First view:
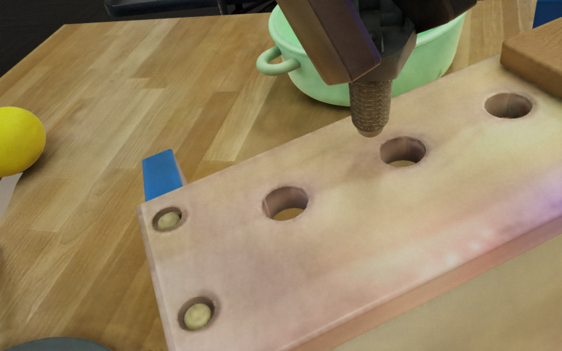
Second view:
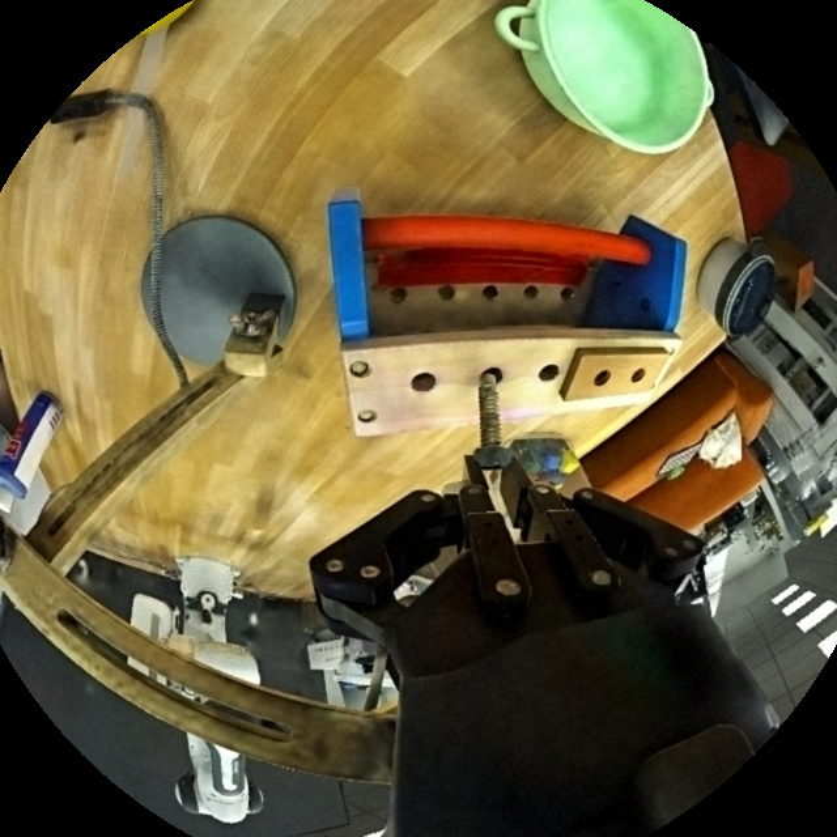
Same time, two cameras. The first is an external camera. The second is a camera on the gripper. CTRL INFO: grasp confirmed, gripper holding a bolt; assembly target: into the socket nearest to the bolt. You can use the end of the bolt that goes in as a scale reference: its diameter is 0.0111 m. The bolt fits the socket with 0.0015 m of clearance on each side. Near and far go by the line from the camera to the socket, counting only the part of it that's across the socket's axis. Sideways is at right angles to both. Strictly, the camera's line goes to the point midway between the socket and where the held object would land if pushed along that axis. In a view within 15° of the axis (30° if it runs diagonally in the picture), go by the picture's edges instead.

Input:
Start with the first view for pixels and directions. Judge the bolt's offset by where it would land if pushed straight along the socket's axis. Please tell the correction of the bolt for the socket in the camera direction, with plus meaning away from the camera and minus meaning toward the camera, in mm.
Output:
-3.8 mm
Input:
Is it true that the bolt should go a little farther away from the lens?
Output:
No
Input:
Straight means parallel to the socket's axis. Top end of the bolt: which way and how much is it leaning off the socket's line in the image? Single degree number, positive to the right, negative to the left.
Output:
3°
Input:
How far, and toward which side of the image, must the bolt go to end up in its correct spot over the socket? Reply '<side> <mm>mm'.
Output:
right 9.2mm
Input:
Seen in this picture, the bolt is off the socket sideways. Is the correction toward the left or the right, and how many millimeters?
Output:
Toward the right, 9.2 mm
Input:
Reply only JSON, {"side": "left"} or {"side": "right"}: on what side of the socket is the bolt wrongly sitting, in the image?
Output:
{"side": "left"}
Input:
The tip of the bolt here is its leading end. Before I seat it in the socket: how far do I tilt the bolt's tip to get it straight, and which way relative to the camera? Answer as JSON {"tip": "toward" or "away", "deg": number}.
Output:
{"tip": "toward", "deg": 26}
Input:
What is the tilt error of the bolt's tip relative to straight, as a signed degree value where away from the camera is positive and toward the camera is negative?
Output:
+26°
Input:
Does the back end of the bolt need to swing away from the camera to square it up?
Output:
Yes
